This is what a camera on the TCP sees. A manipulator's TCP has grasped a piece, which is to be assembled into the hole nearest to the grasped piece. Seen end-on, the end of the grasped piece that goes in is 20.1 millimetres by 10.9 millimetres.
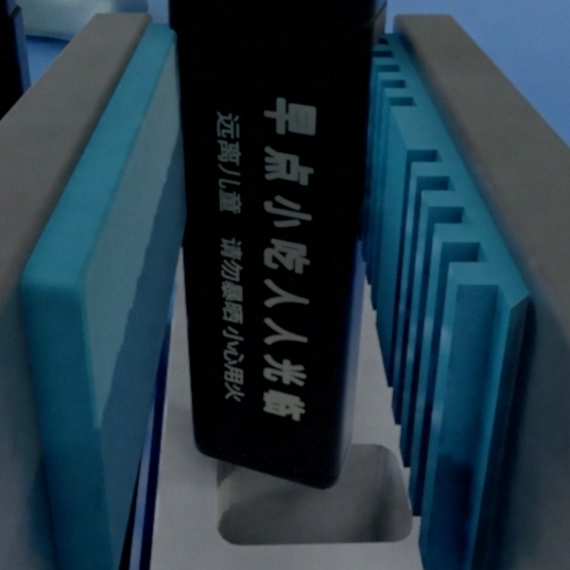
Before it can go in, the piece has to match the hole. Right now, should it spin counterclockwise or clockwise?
counterclockwise

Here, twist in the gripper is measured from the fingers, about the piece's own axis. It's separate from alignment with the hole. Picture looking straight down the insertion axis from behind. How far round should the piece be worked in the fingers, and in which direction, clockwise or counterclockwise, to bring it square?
19° counterclockwise

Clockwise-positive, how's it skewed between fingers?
+19°

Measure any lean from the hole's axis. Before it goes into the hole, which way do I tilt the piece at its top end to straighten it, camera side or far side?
Far side

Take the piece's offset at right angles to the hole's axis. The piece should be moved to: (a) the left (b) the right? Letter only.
b

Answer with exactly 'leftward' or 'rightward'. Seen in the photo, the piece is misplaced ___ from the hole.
leftward

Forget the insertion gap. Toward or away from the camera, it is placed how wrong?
Too far away from the camera
